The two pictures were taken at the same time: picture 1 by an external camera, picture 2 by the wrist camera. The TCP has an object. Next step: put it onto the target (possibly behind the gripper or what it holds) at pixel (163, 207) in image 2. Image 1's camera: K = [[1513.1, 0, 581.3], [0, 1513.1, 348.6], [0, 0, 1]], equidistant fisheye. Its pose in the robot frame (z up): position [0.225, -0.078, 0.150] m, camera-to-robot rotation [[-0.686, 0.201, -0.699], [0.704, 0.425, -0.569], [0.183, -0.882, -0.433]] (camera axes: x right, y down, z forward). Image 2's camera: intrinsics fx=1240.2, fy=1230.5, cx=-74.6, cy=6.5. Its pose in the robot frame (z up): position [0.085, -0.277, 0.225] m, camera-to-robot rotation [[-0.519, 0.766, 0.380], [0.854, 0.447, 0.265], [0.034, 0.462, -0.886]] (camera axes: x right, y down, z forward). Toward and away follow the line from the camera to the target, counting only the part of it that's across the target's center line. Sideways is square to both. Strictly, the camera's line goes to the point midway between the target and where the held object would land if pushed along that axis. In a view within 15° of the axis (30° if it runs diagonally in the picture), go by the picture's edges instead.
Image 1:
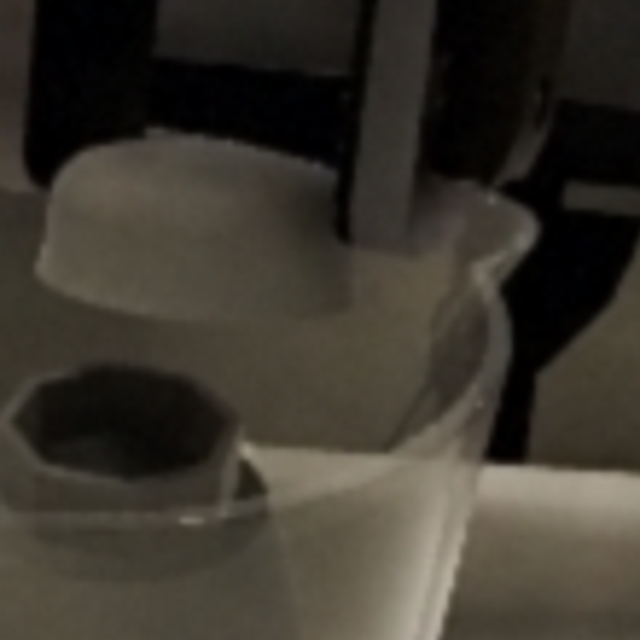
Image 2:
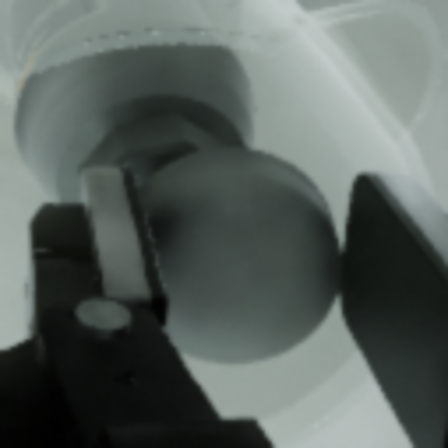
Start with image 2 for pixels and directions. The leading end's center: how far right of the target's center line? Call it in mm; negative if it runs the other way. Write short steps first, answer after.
Leading end at x=224, y=246, target at x=163, y=207
Gap along the axis ≈ 14.7 mm
Pushed straight on, it lands at x=200, y=183
Its miss has a component of 43.2 px right
Scale that way ≈ 6.8 px/mm
Offset = 43.2 / 6.8 = 6.4 mm
Final answer: 6.4
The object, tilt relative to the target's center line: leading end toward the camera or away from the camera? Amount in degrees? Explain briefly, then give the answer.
Leading end at x=224, y=246
10 mm back along its center line: x=239, y=283
If it were straight, that would be at x=243, y=294
The difference has a component of 11.2 px toward the camera
At about 5.83 px/mm, that's 11.2 / 5.83 = 1.9 mm
Its rear end leans asin(1.9 / 10) = 11° that way, so its leading end points away from the camera
Final answer: Away, 11°
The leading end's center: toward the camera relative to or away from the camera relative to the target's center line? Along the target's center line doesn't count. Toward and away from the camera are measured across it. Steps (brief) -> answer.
Image 2: leading end at x=224, y=246, target at x=163, y=207
Image 1: leading end at x=198, y=277, target at x=119, y=421
Let g be the gap along the axis, d the offset away from image 2's camera, and s the offset to the right in image 2
s ≈ 6.3 mm
In image 2 it looks 7.4 mm out along the axis: 0.63 g + 0.78 d - 0.02 s = 7.4
In image 1 it looks 13.3 mm out along the axis: 0.86 g - 0.51 d - 0.05 s = 13.3
Solving: g = 14.6 mm, d = -2.1 mm
Final answer: Toward
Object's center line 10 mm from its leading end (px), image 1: x=208, y=169
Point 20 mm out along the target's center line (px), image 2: x=193, y=296
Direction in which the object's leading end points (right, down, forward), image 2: [0.04, -0.30, 0.95]
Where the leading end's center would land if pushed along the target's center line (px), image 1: x=187, y=416
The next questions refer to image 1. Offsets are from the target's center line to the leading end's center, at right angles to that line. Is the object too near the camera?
No
